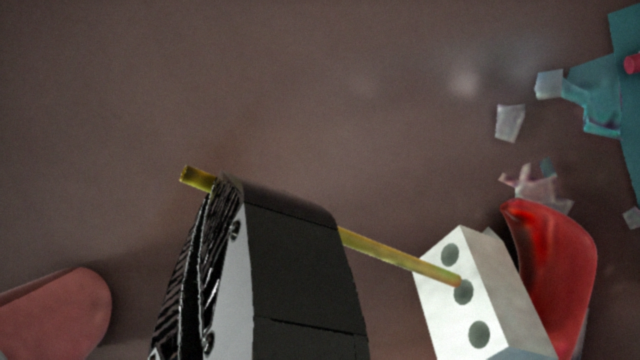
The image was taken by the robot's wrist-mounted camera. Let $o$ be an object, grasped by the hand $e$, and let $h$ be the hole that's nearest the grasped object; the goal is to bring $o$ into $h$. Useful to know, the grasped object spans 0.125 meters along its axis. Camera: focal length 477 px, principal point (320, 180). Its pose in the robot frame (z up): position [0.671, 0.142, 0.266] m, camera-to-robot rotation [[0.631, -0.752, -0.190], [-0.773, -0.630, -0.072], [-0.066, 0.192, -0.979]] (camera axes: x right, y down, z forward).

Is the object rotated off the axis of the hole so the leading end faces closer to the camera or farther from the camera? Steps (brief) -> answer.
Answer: If it were straight, the object would be seen about 45° from end-on
It's seen about 47° from end-on
Its back end leans 47 - 45 = 2° farther from the camera, so its leading end points closer to the camera
So: Closer

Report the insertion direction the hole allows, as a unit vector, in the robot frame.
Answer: [0.20, -0.88, -0.43]

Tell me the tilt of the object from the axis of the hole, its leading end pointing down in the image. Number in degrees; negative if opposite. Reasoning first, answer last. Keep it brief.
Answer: Leading end at (456, 281)
50 mm back along its center line: (365, 244)
If it were straight, that would be at (365, 252)
The difference has a component of 6.9 px up in the image
At about 2.56 px/mm, that's 6.9 / 2.56 = 2.7 mm
Its back end leans asin(2.7 / 50) = 3° that way, so its leading end points down in the image
So: 3

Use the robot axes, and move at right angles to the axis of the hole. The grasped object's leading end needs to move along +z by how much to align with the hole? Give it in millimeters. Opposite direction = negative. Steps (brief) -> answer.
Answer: Move down in the image ≈ 3.7 mm, along [-0.88, -0.36, 0.32]
Move farther from the camera ≈ 2.8 mm, along [-0.44, 0.31, -0.84]
z: 3.7 × 0.32 + 2.8 × -0.84 = -1.2 mm
So: -1.2

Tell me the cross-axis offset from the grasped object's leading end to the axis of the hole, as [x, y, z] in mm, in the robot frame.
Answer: [-4.5, -0.5, -1.2]

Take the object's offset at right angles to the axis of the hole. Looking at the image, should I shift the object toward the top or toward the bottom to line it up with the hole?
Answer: Shift it toward the bottom of the image.

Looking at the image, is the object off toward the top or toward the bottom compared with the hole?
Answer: It's off toward the top of the image.

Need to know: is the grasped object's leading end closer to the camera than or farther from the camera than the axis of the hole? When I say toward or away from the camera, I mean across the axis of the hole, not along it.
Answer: Closer

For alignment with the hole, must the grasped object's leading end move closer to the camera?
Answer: No

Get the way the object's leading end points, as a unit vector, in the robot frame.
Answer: [0.17, -0.91, -0.38]

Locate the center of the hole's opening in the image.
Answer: (463, 292)

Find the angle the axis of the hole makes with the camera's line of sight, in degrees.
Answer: 44°

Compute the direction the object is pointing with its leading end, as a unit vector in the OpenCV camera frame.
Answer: [0.84, 0.37, 0.40]

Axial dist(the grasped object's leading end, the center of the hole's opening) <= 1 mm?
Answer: No

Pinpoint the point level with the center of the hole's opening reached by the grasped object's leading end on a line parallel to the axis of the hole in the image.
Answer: (470, 285)

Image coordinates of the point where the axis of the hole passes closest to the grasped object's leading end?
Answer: (449, 287)
